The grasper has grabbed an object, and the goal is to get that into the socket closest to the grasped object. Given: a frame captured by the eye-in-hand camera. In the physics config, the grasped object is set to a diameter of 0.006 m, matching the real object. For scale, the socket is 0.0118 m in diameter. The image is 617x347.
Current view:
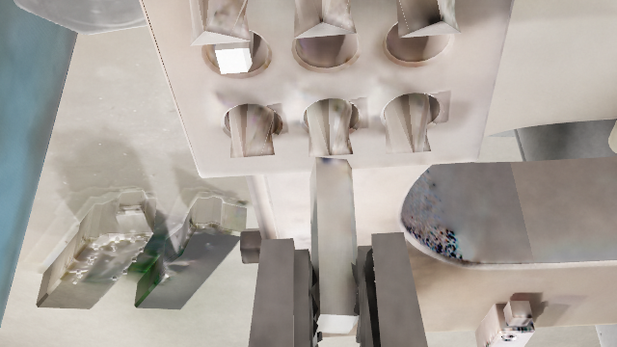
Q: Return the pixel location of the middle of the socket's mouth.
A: (327, 48)

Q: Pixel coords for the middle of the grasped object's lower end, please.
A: (330, 169)

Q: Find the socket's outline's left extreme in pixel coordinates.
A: (294, 50)

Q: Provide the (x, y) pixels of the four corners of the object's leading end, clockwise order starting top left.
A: (315, 156), (352, 159), (345, 181), (309, 178)

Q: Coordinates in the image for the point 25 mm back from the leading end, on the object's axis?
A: (337, 313)

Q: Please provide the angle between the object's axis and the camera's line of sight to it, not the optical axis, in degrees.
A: 53°

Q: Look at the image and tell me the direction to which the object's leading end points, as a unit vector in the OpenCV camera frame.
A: [-0.02, -0.80, 0.59]

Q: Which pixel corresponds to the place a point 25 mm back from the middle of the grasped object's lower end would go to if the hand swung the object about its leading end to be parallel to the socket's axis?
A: (337, 313)

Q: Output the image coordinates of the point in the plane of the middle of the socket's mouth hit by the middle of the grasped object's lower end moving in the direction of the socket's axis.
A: (325, 47)

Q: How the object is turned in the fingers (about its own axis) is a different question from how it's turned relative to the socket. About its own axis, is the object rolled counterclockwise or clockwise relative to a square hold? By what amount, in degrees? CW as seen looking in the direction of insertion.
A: Clockwise, 14°

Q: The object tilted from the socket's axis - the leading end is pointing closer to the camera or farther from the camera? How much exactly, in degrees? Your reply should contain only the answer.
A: 0°
